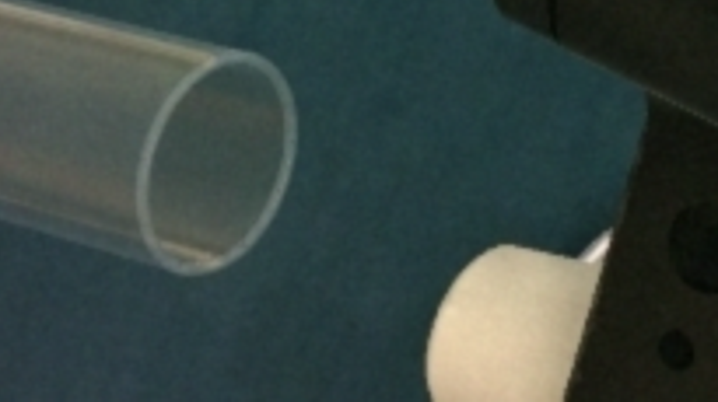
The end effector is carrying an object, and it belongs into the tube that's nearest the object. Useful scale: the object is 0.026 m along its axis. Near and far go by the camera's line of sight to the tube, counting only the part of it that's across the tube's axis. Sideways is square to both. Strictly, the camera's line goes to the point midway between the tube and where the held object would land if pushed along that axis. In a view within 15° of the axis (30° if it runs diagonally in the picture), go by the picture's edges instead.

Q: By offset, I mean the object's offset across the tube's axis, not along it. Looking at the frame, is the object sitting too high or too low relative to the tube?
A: Too low

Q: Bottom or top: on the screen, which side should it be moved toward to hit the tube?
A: top

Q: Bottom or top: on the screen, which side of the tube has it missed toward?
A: bottom

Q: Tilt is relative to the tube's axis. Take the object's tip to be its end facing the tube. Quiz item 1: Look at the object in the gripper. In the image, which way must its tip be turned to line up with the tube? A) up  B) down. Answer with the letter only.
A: B

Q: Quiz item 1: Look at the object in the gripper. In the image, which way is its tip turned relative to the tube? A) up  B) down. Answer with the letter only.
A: A

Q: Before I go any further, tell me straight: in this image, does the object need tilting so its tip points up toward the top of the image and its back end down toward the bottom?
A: No
